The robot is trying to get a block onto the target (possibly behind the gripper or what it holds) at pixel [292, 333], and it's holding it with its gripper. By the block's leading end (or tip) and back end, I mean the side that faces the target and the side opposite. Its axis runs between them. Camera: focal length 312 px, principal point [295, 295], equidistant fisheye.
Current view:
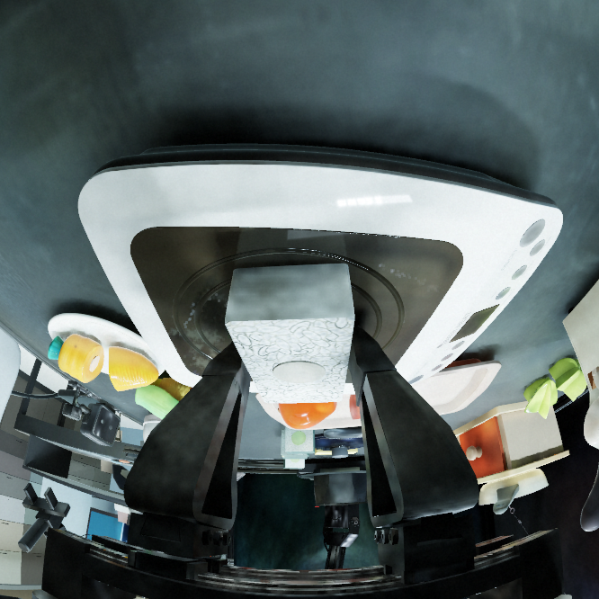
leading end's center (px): [297, 326]
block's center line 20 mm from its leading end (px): [297, 371]
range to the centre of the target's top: 13.1 cm
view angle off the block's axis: 57.6°
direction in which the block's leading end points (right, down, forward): [0.01, -0.79, 0.62]

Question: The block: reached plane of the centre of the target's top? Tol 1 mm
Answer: yes
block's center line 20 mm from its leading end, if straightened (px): [297, 371]
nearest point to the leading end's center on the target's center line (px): [292, 334]
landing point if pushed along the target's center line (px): [297, 325]

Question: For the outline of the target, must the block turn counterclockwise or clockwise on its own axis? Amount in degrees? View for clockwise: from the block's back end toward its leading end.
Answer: clockwise, 7.9°

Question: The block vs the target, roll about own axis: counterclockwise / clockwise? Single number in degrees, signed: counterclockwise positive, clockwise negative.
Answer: 7.9

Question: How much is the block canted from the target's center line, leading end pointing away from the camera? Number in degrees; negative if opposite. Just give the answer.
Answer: 0.2

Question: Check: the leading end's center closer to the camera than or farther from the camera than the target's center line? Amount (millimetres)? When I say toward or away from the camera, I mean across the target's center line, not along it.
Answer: closer, 7.0 mm

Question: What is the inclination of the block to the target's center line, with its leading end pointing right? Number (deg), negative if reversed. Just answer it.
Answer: 0.2

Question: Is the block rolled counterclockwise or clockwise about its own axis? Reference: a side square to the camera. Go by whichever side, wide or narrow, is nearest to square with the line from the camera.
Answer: counterclockwise

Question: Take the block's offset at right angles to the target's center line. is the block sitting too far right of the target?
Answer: yes

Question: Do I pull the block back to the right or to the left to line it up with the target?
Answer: left
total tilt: 0.3°
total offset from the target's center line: 7.3 mm
